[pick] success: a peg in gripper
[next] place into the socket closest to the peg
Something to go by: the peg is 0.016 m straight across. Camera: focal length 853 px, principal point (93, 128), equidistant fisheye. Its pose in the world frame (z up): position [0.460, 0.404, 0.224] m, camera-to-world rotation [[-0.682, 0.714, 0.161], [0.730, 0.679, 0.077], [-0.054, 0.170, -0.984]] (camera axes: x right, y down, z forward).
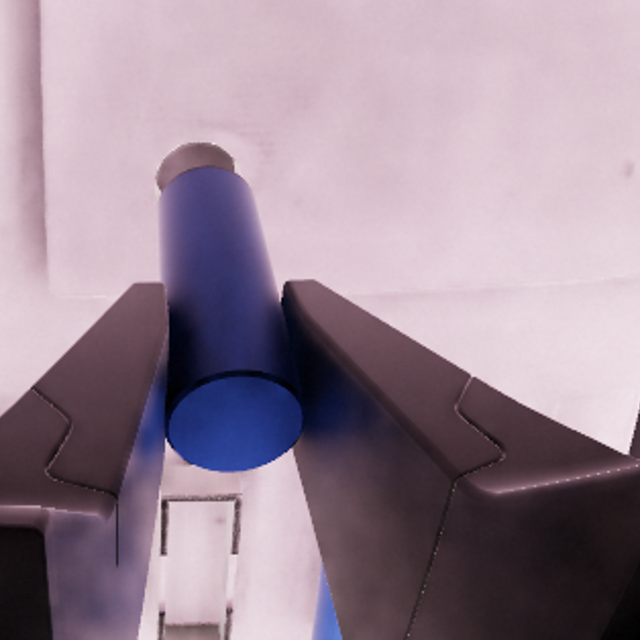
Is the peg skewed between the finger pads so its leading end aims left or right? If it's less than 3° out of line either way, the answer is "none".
none
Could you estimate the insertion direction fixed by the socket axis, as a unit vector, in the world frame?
[0.00, 0.00, -1.00]
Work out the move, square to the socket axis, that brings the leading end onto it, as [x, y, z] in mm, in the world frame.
[2.1, 3.1, 0.0]
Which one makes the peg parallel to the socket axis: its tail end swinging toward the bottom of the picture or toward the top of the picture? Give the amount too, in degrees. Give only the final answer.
Up, 14°
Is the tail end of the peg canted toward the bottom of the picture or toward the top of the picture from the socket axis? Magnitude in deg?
Down, 14°
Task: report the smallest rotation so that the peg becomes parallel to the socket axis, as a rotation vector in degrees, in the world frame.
[10, -10, 0]
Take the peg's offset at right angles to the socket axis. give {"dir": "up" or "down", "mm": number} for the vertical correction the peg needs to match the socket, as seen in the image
{"dir": "down", "mm": 4}
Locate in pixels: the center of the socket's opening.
(198, 184)
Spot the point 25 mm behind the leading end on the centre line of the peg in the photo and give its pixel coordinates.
(219, 298)
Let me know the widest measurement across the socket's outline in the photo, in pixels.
87 px
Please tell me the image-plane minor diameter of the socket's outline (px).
84 px
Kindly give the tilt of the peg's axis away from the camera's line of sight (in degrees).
29°
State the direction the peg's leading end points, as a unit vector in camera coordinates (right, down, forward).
[0.05, -0.40, 0.91]
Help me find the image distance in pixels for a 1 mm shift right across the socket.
5.0
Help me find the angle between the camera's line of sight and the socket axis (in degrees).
14°
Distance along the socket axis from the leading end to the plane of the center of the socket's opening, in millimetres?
Can't tell exactly from nearly end-on: about 21 to 39 mm. A look from the side would settle it.
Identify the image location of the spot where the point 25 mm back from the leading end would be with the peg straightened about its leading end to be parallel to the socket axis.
(220, 258)
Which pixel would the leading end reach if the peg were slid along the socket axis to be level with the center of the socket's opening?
(194, 166)
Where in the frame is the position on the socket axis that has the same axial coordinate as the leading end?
(211, 230)
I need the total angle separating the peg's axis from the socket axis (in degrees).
14°
